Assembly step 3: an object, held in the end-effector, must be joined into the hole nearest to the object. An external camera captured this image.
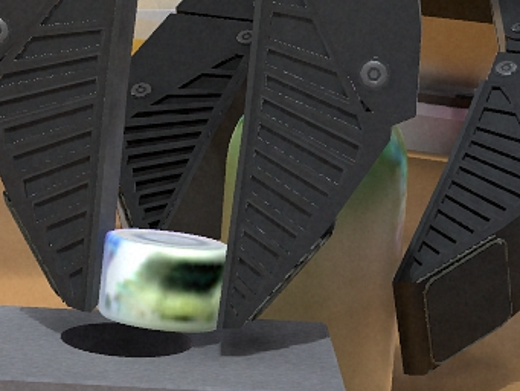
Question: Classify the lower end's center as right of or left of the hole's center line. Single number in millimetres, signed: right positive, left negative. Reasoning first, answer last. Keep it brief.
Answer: Lower end at (159, 320), hole at (127, 339)
Gap along the axis ≈ 2.9 mm
Pushed straight in, it lands at (158, 336)
Its miss has a component of 31.2 px right
Scale that way ≈ 5.56 px/mm
Offset = 31.2 / 5.56 = 5.6 mm
Answer: 5.6
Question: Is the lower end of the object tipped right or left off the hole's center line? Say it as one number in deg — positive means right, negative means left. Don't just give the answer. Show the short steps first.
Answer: Lower end at (159, 320)
10 mm back along its center line: (166, 266)
If it were straight, that would be at (162, 266)
The difference has a component of 3.5 px right
At about 5.56 px/mm, that's 3.5 / 5.56 = 0.6 mm
Its tail end leans asin(0.6 / 10) = 3° that way, so its lower end points left
Answer: -3
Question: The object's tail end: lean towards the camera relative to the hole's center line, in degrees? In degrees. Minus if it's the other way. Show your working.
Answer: Lower end at (159, 320)
10 mm back along its center line: (166, 266)
If it were straight, that would be at (162, 266)
The difference has a component of 1.2 px away from the camera
At about 1.28 px/mm, that's 1.2 / 1.28 = 0.9 mm
Its tail end leans asin(0.9 / 10) = 5° that way, so its lower end points towards the camera
Answer: -5
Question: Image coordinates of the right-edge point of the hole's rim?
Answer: (193, 343)
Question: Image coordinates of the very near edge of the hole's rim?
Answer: (125, 357)
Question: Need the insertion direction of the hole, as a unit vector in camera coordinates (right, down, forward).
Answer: [-0.06, 0.97, 0.22]
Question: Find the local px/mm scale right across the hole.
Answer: 5.6
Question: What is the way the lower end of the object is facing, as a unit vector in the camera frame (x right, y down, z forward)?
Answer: [-0.12, 0.98, 0.13]
